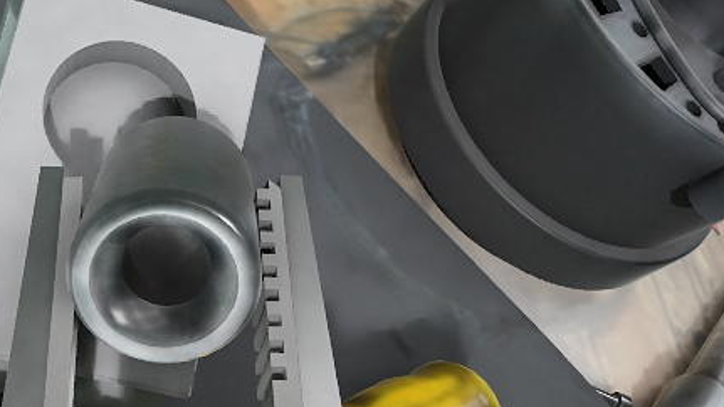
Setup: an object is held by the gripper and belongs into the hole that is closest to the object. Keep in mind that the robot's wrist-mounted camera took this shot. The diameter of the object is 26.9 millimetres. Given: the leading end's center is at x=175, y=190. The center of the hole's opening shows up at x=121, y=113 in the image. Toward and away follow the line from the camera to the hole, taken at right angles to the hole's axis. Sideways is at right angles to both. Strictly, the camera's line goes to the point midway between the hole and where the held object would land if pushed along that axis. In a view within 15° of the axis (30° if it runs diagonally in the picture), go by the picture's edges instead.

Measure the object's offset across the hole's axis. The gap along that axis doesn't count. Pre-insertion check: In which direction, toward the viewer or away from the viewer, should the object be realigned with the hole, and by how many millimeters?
Away from the viewer, 12 mm
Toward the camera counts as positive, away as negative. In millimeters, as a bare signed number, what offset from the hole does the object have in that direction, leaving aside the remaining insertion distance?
12
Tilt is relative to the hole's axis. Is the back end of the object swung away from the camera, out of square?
No
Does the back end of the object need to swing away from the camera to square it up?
Yes
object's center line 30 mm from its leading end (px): x=165, y=267
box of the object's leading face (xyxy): [99, 116, 252, 259]
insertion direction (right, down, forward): [-0.20, 0.18, 0.96]
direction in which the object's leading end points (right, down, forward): [0.00, -0.40, 0.92]
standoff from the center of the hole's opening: 10 mm
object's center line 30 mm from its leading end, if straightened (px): x=207, y=144
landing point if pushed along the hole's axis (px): x=168, y=201
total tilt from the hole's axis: 36°
